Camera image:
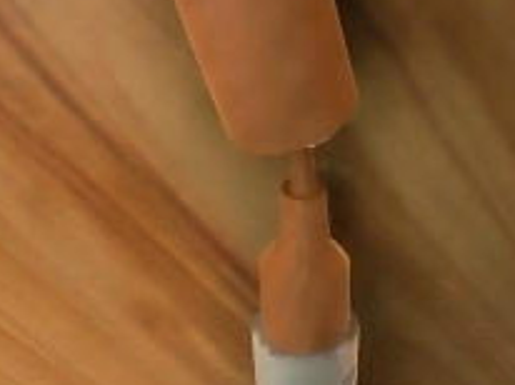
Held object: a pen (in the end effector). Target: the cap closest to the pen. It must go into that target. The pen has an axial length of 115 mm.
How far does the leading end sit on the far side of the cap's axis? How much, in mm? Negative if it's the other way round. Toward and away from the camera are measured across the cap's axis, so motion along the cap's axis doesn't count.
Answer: +2.1
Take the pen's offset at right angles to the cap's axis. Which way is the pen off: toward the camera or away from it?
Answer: Away from the camera, 2.1 mm.
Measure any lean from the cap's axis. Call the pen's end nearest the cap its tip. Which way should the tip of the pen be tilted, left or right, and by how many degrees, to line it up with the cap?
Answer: Left, 15 degrees
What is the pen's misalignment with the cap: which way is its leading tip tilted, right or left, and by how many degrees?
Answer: Right, 15 degrees
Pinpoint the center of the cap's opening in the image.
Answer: [292, 115]
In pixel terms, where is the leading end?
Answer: [302, 144]
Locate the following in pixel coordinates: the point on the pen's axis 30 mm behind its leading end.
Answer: [305, 357]
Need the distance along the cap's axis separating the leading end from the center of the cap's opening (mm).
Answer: 4.7 mm
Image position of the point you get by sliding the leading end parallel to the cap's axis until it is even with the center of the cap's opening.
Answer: [289, 102]
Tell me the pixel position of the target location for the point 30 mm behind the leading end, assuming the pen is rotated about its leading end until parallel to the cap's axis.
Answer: [368, 349]
